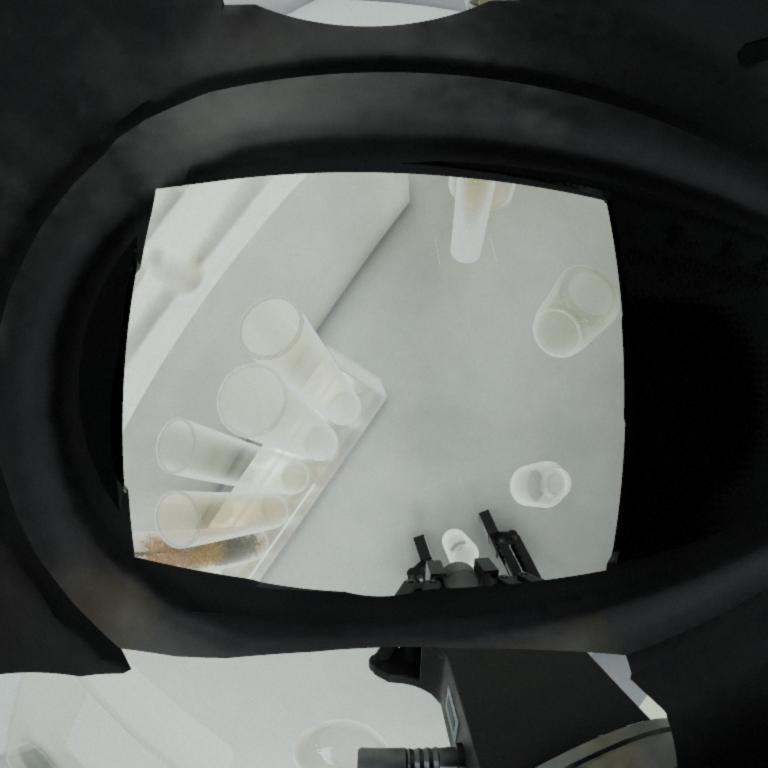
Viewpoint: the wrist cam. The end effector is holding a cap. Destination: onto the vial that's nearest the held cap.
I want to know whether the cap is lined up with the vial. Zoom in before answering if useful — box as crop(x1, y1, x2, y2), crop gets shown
crop(400, 510, 500, 610)
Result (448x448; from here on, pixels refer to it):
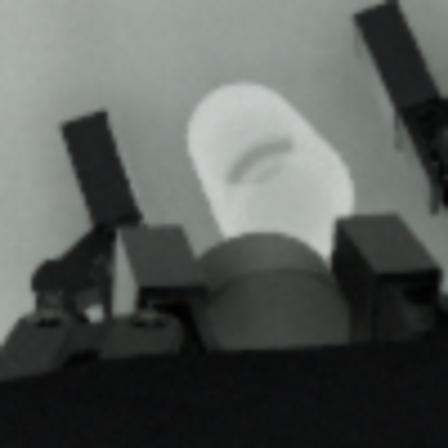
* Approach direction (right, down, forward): [0.09, 0.27, 0.96]
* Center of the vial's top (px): (294, 216)
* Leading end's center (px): (251, 302)
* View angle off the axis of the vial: 13°
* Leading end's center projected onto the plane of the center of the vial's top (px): (233, 257)
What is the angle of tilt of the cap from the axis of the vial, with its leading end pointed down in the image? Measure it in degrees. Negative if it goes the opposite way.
-13
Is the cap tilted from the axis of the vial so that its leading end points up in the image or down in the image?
Up
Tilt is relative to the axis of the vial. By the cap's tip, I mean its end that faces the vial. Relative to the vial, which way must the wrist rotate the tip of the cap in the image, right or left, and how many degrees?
Right, 6 degrees
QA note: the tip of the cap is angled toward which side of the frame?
Left
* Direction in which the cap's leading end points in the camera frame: [-0.01, 0.05, 1.00]
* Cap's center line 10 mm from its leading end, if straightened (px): (259, 321)
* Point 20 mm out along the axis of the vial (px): (312, 243)
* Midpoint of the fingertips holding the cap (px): (255, 288)
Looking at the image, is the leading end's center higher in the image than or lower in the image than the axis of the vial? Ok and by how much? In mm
5.6 mm lower
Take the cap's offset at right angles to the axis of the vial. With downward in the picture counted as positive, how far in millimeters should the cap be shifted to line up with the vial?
-5.6 mm
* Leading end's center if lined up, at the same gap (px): (320, 255)
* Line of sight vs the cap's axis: 28°
